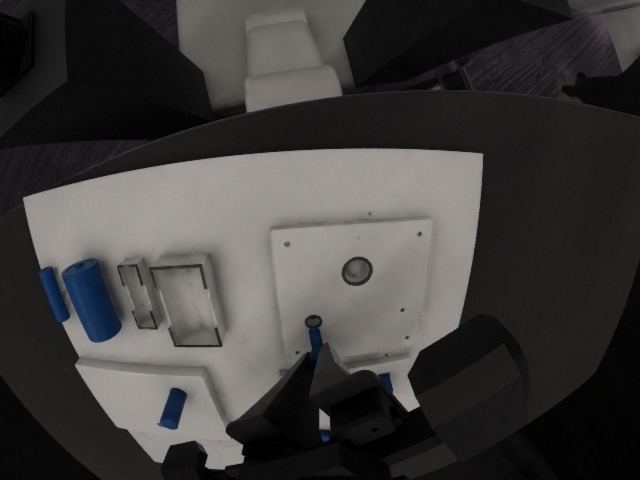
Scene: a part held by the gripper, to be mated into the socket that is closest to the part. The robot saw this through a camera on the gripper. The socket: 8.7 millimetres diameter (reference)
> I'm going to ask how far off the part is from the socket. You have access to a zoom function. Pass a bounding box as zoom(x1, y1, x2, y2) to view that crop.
zoom(250, 300, 350, 400)
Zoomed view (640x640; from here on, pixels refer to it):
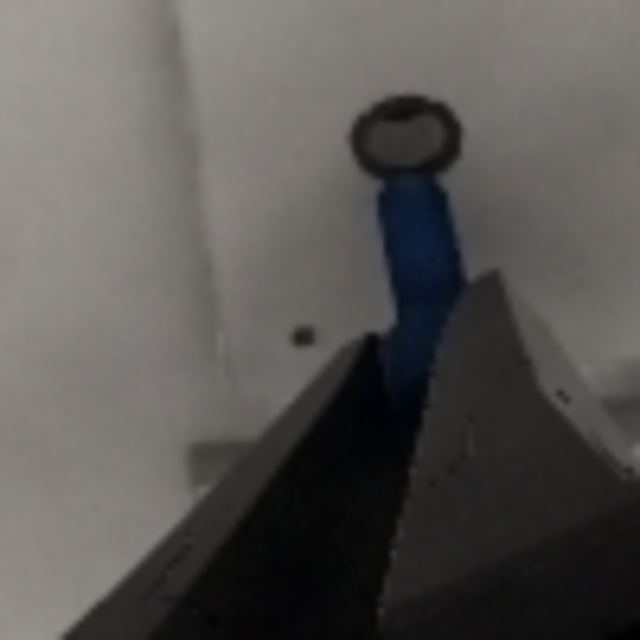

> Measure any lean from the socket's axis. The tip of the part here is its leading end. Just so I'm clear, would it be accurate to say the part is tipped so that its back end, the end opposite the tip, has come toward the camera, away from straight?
No

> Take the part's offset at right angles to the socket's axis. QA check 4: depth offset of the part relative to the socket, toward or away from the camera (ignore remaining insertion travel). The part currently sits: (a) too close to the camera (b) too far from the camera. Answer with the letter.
b
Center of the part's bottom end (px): [411, 197]
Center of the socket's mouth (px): [406, 140]
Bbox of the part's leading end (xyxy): [375, 173, 446, 220]
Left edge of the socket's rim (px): [368, 147]
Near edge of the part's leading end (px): [407, 173]
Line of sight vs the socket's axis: 36 degrees
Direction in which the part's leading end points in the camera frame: [-0.17, -0.50, 0.85]
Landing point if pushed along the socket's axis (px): [407, 177]
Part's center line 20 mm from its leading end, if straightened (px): [431, 310]
